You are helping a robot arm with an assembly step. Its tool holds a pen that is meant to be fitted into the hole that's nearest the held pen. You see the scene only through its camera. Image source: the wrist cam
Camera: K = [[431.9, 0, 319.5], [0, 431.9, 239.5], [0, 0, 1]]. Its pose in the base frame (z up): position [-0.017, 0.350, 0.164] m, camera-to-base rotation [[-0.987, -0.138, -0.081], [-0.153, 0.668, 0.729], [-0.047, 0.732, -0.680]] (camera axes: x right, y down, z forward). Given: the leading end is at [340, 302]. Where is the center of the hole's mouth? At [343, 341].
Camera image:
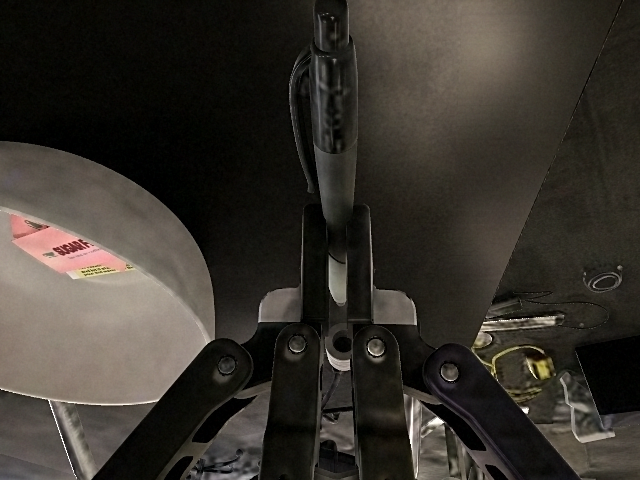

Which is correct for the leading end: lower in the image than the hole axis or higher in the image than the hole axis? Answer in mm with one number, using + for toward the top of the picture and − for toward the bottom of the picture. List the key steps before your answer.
Leading end at [340, 302], hole at [343, 341]
Gap along the axis ≈ 17.6 mm
Pushed straight in, it lands at [341, 312]
Its miss has a component of 29.3 px toward the top of the picture
Scale that way ≈ 2.01 px/mm
Offset = 29.3 / 2.01 = 14.6 mm
Answer: 14.6
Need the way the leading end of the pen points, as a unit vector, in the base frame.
[-0.19, 0.95, -0.26]
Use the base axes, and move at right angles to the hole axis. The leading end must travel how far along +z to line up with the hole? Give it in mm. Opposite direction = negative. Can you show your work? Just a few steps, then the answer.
Move right ≈ 0.8 mm, along [-0.98, -0.20, -0.03]
Move toward the bottom of the picture ≈ 14.5 mm, along [-0.09, 0.31, 0.94]
z: 0.8 × -0.03 + 14.5 × 0.94 = 13.6 mm
Answer: 13.6
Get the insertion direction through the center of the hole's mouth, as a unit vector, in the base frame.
[-0.18, 0.93, -0.33]
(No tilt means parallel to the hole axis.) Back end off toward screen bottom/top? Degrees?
Toward screen top, 4°
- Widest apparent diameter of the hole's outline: 23 px
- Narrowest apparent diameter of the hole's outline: 22 px
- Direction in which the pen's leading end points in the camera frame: [0.05, 0.47, 0.88]
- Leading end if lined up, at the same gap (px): [343, 333]
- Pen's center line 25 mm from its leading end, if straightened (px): [340, 285]
